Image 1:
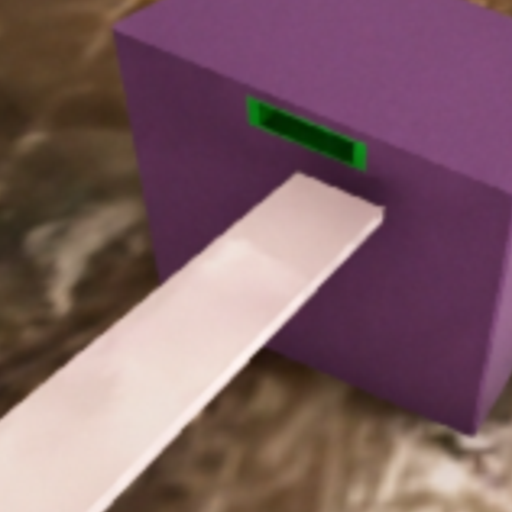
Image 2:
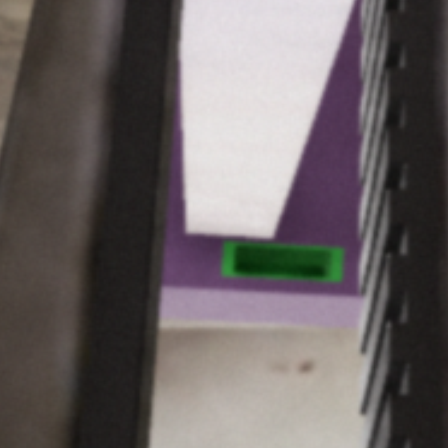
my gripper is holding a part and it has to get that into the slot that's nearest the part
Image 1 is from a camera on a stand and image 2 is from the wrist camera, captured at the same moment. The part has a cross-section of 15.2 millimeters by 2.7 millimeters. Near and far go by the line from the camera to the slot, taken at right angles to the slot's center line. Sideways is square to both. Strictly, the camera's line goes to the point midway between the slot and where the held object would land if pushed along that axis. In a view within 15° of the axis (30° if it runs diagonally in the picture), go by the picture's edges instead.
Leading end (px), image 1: (340, 196)
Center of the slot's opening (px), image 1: (306, 134)
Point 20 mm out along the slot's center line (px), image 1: (211, 213)
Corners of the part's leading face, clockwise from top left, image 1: (298, 172), (383, 208), (382, 220), (297, 184)
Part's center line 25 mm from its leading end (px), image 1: (220, 307)
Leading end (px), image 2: (230, 227)
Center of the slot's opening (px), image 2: (282, 261)
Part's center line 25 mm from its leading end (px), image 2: (233, 208)
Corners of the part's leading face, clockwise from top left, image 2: (187, 217), (273, 222), (272, 238), (186, 232)
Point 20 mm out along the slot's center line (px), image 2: (288, 242)
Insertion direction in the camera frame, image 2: [-0.10, 0.38, 0.92]
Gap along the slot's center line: 0.52 cm
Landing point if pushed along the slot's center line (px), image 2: (229, 232)
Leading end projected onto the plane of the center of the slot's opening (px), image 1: (360, 176)

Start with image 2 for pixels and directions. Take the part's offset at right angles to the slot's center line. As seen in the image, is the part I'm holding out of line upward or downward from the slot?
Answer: upward

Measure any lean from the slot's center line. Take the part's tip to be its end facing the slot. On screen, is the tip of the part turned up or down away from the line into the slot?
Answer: up

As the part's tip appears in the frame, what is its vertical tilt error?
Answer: Tip tilted up

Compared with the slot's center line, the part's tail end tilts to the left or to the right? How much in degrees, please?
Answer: 0°

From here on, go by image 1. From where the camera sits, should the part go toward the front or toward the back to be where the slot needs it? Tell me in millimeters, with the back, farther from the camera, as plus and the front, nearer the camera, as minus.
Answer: +1.2 mm

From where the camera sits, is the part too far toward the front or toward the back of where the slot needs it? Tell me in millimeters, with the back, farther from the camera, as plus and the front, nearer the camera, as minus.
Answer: -1.2 mm
